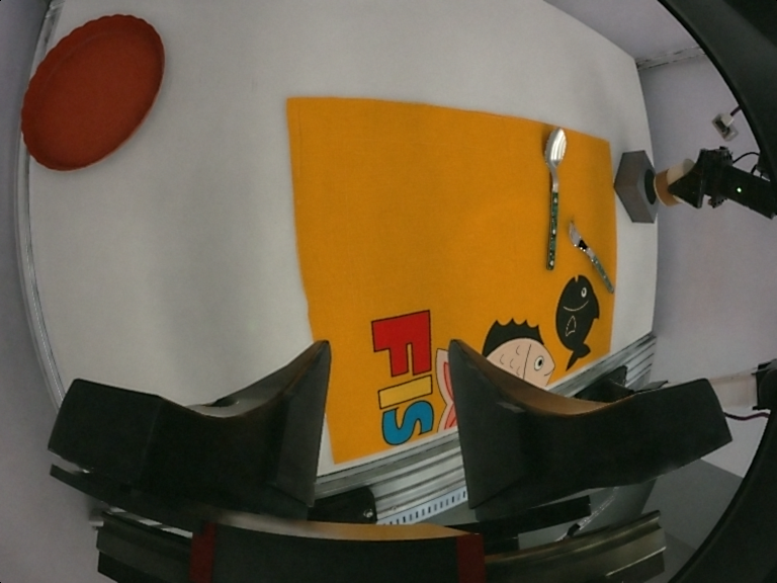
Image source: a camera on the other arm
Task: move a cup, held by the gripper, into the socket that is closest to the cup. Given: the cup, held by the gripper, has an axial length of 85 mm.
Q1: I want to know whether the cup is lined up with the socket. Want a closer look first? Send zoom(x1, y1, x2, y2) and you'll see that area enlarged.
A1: zoom(600, 150, 710, 260)
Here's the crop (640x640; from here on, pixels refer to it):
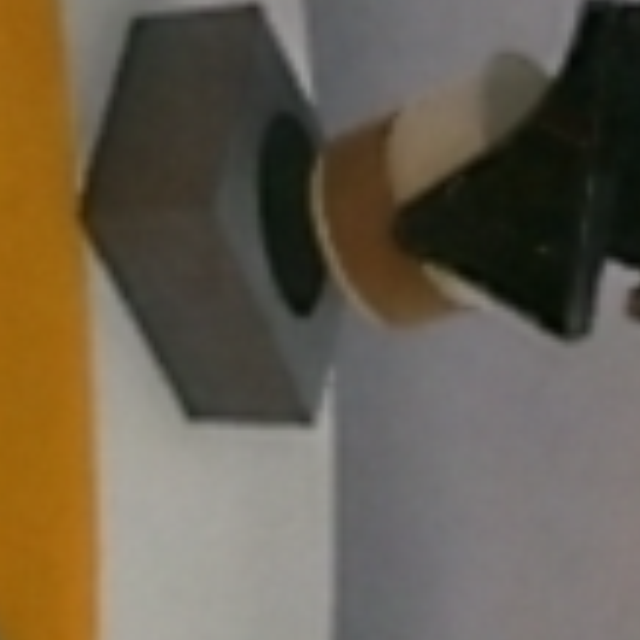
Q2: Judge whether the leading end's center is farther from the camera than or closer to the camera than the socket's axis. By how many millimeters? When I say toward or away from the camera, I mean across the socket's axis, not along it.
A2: Unclear from this view: probably between 5.0 mm closer and 20.0 mm farther. I'd look again from closer, or from another side.
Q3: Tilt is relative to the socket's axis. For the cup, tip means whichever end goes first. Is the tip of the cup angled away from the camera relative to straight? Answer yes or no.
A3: yes
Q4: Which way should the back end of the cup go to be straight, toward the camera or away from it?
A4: Away from the camera, by 13°.
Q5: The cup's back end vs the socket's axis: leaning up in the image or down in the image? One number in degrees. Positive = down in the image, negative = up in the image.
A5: -14
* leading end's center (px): (362, 235)
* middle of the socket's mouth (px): (296, 214)
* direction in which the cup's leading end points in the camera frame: [-0.13, 0.04, 0.99]
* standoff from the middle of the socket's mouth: 23.4 mm
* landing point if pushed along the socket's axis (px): (304, 237)
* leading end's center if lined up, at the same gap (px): (354, 213)
